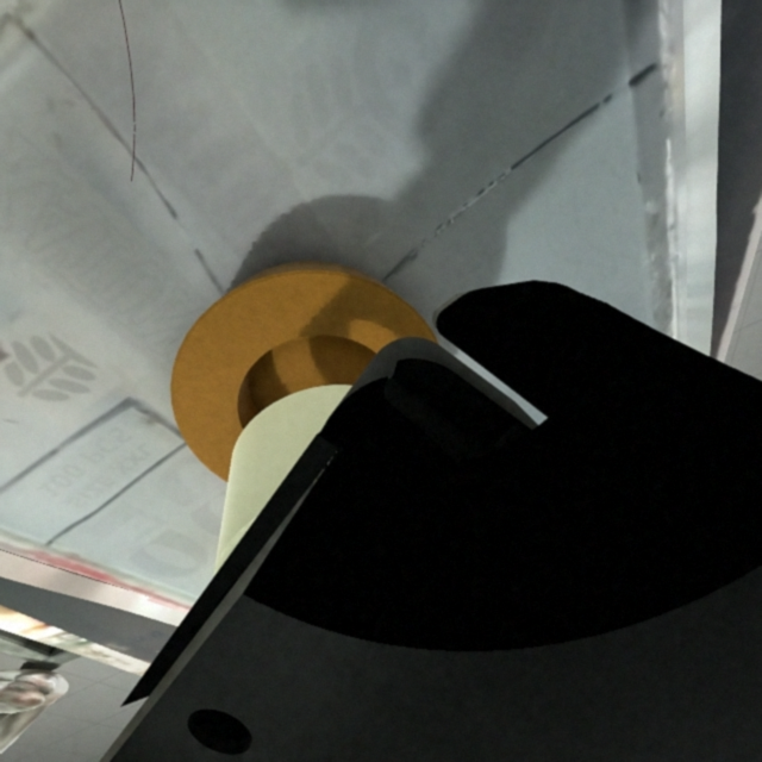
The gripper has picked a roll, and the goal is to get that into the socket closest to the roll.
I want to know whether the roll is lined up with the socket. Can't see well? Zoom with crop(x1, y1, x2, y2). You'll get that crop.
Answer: crop(160, 290, 490, 620)
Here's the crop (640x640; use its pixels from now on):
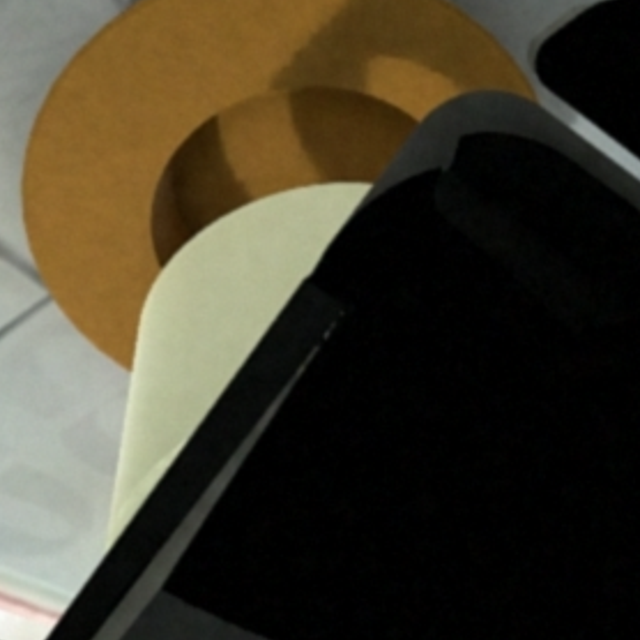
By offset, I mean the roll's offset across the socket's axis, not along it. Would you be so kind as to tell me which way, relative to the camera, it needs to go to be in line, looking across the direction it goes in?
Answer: Toward the camera
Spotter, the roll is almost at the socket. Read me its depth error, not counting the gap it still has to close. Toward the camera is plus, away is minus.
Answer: -11 mm
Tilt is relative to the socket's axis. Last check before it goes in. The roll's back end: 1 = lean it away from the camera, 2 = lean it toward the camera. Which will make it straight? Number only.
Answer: 2
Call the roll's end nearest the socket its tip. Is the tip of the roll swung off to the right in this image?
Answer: No.
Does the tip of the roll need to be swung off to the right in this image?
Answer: Yes.
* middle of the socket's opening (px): (317, 233)
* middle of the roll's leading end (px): (327, 325)
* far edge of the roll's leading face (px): (332, 428)
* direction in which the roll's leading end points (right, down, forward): [-0.30, -0.52, 0.80]
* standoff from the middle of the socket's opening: 2.6 cm
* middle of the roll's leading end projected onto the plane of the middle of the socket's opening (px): (323, 263)
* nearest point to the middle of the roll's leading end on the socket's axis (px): (320, 292)
